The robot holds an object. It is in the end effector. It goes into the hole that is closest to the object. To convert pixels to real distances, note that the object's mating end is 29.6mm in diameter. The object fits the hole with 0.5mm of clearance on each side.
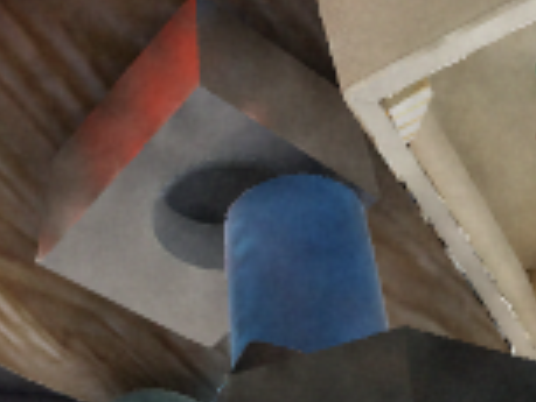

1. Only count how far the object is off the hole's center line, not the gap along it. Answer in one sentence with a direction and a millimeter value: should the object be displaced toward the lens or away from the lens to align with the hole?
It should be displaced 3 mm toward the lens.
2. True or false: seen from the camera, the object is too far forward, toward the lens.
False
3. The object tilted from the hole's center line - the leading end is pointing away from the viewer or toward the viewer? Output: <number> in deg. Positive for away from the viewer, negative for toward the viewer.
-3.4
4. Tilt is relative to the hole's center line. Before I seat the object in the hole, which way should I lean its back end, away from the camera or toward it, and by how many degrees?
Toward the camera, by 3.4 degrees.
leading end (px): [294, 225]
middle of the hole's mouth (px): [225, 217]
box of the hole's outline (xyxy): [152, 159, 299, 270]
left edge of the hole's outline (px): [152, 226]
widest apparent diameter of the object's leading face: 142 px
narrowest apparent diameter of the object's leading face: 99 px
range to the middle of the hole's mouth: 19.4 cm
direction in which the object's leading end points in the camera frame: [-0.07, -0.66, 0.75]
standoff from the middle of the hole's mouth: 1 mm
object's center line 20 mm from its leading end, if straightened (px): [305, 293]
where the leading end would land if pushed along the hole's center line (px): [294, 221]
